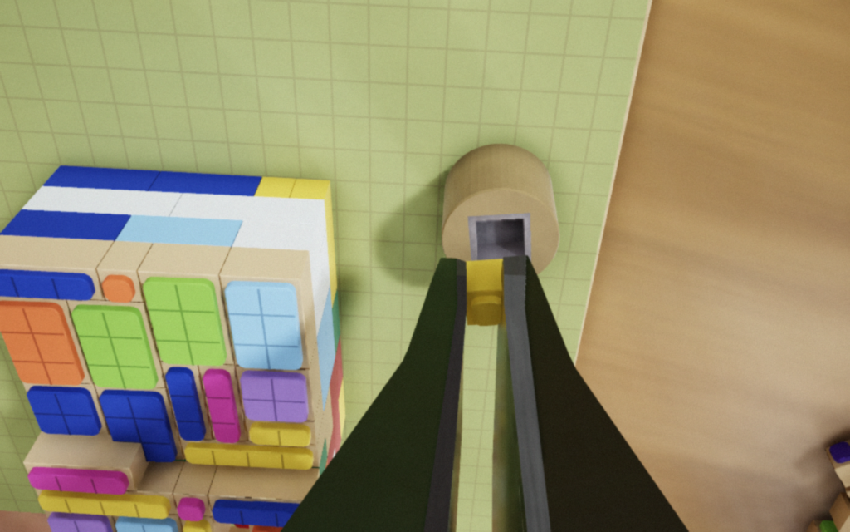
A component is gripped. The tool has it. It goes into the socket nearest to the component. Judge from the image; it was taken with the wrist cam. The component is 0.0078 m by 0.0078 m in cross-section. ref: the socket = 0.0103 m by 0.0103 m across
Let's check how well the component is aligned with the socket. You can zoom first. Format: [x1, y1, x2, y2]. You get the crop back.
[370, 180, 570, 380]
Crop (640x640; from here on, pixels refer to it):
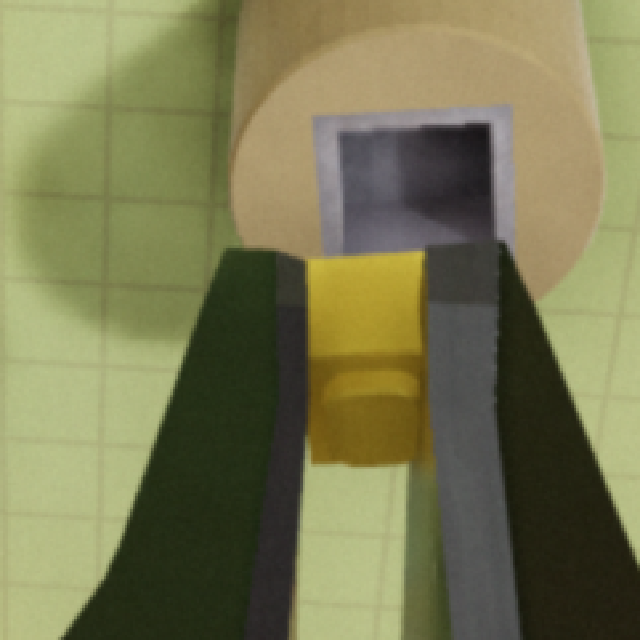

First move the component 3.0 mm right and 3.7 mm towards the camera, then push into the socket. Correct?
No. That move goes the wrong way. Shift the component 3.0 mm right and 3.7 mm away from the camera. Then push it straight in.

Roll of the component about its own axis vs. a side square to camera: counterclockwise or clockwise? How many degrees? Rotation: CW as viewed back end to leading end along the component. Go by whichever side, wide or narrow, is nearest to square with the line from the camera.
counterclockwise, 4°

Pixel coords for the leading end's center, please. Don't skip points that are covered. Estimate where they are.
[371, 308]

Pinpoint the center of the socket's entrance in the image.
[416, 193]

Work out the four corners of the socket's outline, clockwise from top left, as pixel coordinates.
[333, 131], [492, 122], [496, 252], [342, 260]

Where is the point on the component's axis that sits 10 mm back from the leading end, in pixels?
[373, 414]

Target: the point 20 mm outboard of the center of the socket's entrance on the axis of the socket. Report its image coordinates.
[424, 382]

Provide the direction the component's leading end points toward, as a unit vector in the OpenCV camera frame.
[0.06, -0.58, 0.81]

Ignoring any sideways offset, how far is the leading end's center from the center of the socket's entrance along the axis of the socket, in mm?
17.5 mm

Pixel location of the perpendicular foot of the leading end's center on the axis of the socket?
[423, 356]

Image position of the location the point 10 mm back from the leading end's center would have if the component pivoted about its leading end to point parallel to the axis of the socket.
[373, 415]

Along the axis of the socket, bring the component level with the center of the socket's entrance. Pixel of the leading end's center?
[369, 147]
